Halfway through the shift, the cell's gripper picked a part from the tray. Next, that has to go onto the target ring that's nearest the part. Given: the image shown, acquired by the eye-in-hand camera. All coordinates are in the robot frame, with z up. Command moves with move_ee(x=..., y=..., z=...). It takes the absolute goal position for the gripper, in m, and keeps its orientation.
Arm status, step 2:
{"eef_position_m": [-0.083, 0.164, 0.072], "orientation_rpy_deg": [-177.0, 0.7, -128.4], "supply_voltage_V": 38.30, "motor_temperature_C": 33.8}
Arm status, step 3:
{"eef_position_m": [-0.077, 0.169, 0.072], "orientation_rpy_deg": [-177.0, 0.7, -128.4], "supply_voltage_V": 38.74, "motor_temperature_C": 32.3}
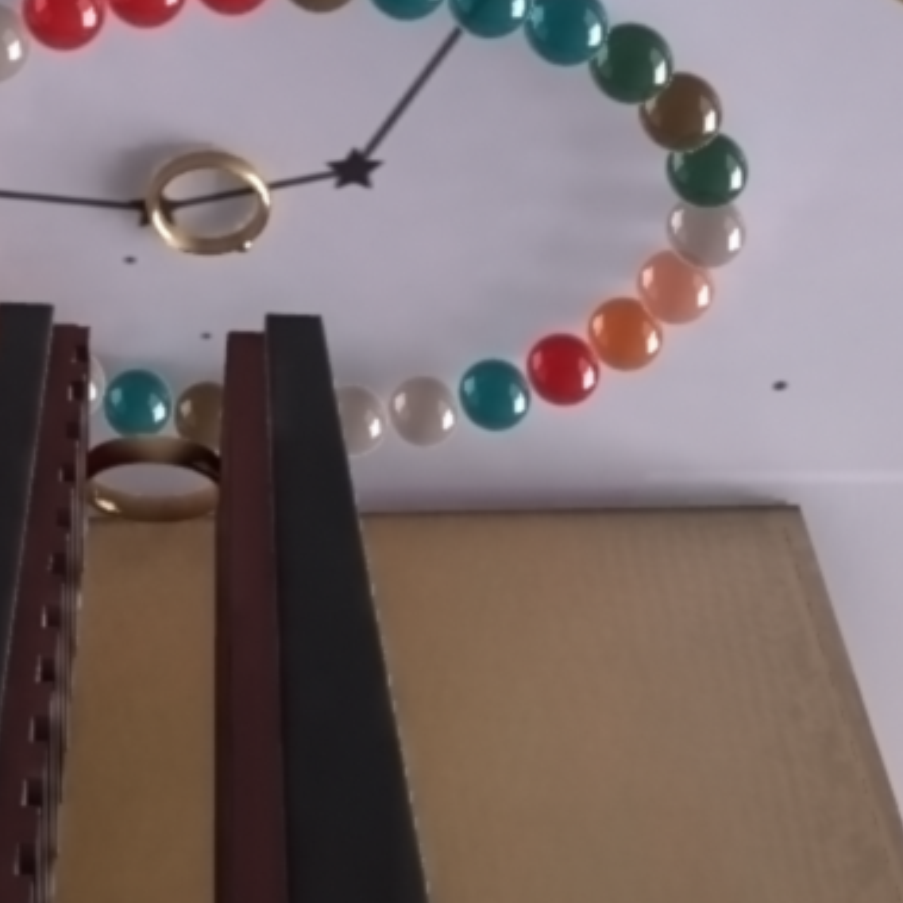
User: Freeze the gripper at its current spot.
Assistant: move_ee(x=-0.077, y=0.169, z=0.072)

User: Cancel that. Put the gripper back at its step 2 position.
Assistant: move_ee(x=-0.083, y=0.164, z=0.072)

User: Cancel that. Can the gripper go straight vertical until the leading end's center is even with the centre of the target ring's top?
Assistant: move_ee(x=-0.077, y=0.169, z=0.039)
